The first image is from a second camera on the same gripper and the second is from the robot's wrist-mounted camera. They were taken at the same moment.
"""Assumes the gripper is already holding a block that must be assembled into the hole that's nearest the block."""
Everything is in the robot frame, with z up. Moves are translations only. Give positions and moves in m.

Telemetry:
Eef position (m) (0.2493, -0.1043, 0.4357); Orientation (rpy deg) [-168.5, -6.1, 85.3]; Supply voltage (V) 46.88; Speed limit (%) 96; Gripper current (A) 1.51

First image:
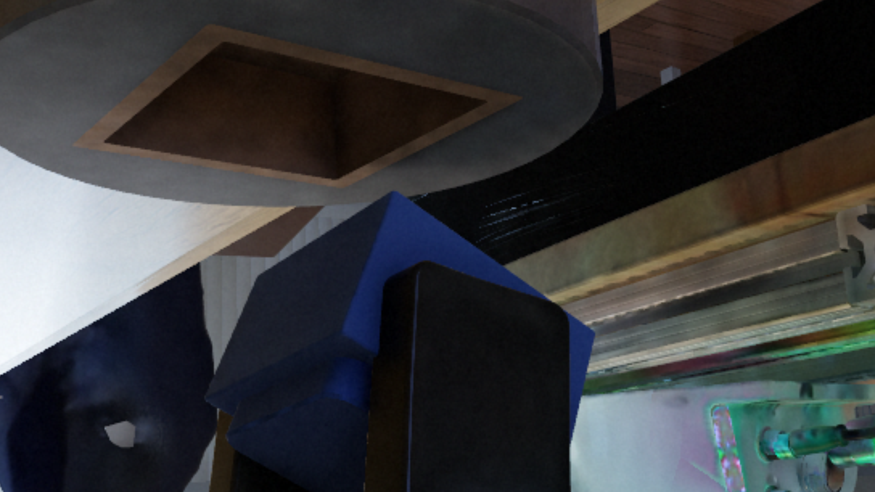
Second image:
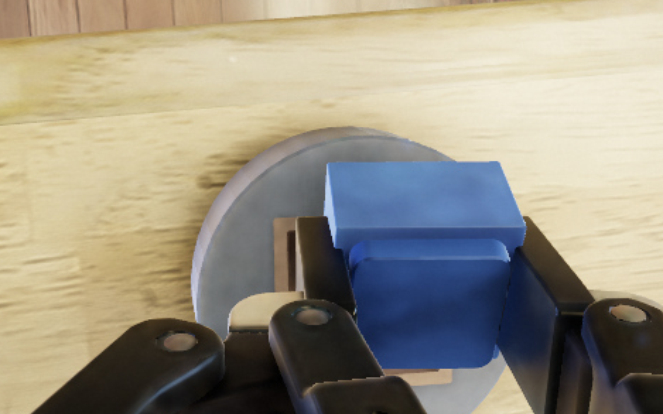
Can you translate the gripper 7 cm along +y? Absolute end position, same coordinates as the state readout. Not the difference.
(0.2493, -0.0343, 0.4357)
